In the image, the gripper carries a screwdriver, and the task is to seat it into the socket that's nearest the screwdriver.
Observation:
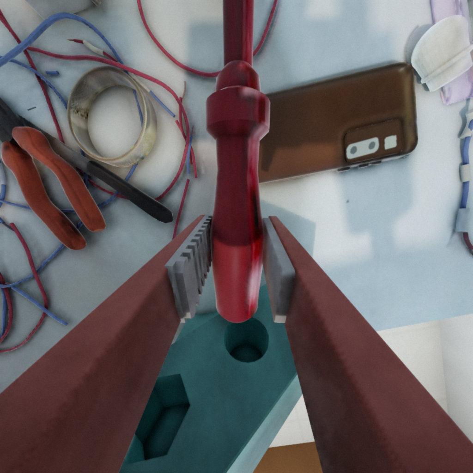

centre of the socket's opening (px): (246, 336)
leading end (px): (236, 309)
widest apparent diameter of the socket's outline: 47 px
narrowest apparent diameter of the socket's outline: 45 px
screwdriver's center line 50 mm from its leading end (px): (237, 222)
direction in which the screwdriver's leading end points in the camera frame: [0.00, 0.94, 0.33]
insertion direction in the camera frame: [0.02, 0.92, 0.39]
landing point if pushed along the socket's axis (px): (237, 327)
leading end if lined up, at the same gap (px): (246, 318)
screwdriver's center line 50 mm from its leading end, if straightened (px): (234, 224)

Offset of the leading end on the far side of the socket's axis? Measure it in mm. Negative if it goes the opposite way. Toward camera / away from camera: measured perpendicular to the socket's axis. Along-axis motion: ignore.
5.3

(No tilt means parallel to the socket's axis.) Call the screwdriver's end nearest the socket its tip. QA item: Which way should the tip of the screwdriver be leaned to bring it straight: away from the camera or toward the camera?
The tip should be leaned 4° away from the camera.

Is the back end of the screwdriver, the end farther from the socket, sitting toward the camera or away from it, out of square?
Away from it

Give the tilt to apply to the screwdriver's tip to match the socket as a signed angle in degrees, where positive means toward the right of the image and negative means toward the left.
+2°
